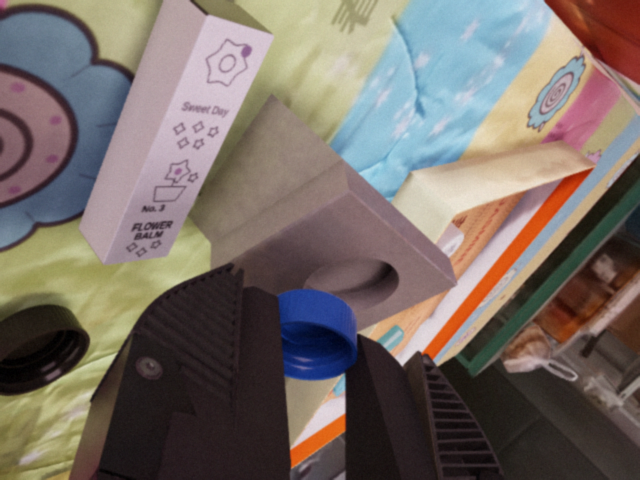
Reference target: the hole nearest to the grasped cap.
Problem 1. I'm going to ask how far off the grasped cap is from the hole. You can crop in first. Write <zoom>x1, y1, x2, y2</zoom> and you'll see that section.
<zoom>90, 150, 420, 480</zoom>
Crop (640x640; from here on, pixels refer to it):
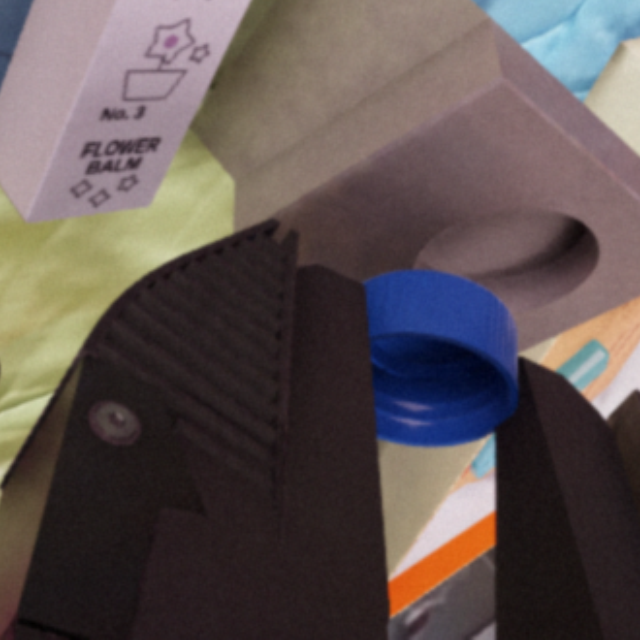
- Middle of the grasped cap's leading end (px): (426, 324)
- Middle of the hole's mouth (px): (506, 265)
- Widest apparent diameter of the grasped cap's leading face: 181 px
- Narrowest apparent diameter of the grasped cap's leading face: 111 px
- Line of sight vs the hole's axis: 57 degrees
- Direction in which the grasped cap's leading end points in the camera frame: [0.08, -0.69, 0.72]
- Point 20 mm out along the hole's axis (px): (523, 363)
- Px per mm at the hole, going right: 5.5
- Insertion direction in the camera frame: [-0.11, -0.77, 0.63]
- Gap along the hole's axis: 11.8 mm
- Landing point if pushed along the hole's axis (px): (420, 267)
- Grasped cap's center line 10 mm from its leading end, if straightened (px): (432, 376)

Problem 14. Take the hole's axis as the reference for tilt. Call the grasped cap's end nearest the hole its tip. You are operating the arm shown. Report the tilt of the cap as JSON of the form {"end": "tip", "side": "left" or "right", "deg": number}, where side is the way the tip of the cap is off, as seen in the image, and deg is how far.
{"end": "tip", "side": "right", "deg": 10}

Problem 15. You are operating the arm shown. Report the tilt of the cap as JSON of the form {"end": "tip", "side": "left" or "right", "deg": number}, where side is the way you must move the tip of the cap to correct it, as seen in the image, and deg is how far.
{"end": "tip", "side": "left", "deg": 10}

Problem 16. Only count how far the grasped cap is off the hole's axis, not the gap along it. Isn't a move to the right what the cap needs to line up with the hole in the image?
Yes

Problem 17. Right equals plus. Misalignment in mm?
-15.4 mm

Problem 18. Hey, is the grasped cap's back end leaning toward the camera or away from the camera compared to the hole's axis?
Toward

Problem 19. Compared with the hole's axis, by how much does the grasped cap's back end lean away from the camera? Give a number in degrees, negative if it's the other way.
-8

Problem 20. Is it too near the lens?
Yes

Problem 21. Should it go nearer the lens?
No
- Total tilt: 13 degrees
